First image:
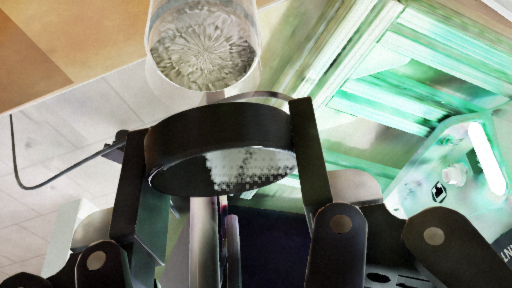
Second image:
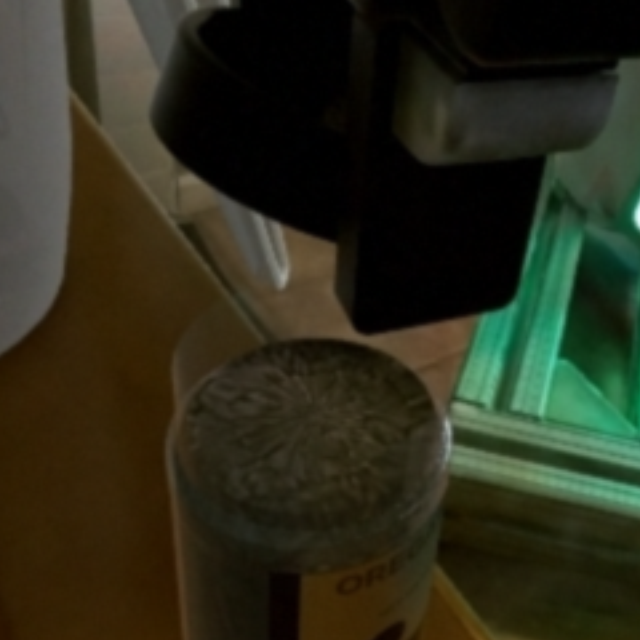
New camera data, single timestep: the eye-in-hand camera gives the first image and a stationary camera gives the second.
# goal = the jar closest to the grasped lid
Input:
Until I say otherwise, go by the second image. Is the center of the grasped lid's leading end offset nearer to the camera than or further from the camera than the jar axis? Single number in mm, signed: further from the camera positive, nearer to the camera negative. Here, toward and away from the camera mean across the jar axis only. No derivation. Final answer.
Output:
5

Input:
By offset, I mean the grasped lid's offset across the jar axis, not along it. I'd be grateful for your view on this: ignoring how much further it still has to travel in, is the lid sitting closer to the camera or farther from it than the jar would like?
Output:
farther

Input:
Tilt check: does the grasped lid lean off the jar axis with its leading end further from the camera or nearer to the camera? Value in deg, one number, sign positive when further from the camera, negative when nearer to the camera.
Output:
-7

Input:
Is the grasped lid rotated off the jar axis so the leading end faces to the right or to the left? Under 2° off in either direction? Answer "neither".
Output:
left

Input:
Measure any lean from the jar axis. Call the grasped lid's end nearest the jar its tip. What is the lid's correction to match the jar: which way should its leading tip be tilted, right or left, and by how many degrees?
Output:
Right, 18 degrees
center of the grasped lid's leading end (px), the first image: (220, 137)
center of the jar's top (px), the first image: (204, 53)
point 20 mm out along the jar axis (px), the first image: (204, 89)
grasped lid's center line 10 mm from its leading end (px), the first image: (225, 168)
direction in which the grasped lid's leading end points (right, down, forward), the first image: [-0.16, -0.92, 0.36]
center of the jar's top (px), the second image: (315, 415)
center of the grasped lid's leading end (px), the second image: (323, 165)
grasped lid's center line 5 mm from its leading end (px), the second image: (336, 132)
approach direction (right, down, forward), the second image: [-0.16, 0.83, 0.54]
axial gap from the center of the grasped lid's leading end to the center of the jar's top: 42 mm
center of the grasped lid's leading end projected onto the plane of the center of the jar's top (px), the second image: (315, 393)
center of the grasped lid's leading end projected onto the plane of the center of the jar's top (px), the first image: (217, 53)

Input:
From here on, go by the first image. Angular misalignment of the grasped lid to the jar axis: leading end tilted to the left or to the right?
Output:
left

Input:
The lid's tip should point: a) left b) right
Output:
b
